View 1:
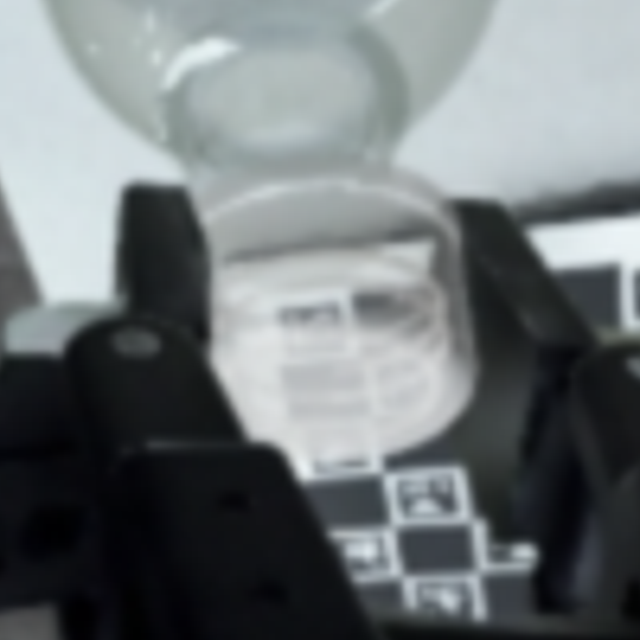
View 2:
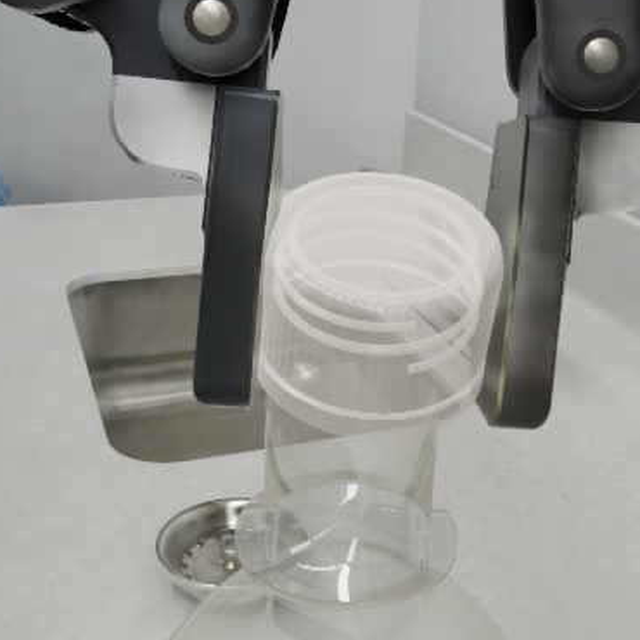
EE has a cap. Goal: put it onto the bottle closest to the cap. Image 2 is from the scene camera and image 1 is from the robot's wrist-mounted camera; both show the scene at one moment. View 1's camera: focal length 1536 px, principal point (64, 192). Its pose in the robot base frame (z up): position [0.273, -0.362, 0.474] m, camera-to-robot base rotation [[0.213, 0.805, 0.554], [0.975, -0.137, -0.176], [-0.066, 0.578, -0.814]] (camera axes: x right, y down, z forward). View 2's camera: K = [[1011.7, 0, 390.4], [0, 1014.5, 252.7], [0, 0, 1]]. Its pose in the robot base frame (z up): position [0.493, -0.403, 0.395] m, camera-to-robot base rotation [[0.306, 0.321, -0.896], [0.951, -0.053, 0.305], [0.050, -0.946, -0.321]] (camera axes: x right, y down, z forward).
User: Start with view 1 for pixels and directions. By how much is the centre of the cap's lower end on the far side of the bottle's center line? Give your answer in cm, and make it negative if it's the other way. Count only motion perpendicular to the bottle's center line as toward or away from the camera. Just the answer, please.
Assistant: 0.0
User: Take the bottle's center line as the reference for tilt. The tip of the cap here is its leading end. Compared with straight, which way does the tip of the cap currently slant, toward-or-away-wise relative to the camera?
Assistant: Toward the camera
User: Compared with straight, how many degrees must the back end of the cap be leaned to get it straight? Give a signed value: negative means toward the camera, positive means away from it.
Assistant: -18°
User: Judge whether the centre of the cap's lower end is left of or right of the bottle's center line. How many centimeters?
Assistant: Right, 0.2 cm
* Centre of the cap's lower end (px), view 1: (313, 242)
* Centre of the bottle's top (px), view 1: (283, 120)
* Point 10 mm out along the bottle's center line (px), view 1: (287, 166)
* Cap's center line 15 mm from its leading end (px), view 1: (322, 361)
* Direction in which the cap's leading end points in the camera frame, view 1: [0.03, -0.80, 0.60]
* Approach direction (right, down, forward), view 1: [0.07, -0.58, 0.81]
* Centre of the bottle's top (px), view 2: (347, 520)
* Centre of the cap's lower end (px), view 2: (369, 353)
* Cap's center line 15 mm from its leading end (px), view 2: (380, 263)
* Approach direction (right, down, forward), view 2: [-0.05, 0.95, 0.32]
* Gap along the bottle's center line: 2.5 cm
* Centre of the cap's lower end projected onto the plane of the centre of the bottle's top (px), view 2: (361, 517)
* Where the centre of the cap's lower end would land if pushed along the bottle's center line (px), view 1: (299, 117)
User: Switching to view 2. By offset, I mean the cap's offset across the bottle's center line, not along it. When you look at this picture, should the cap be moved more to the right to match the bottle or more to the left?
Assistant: left
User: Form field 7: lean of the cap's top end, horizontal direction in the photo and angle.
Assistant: Right, 3°
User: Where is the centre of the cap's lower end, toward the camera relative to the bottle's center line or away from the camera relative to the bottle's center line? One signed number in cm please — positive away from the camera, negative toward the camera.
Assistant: +0.1
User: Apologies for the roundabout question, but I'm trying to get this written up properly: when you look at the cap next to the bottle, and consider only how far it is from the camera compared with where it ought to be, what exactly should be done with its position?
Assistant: Move it closer to the camera
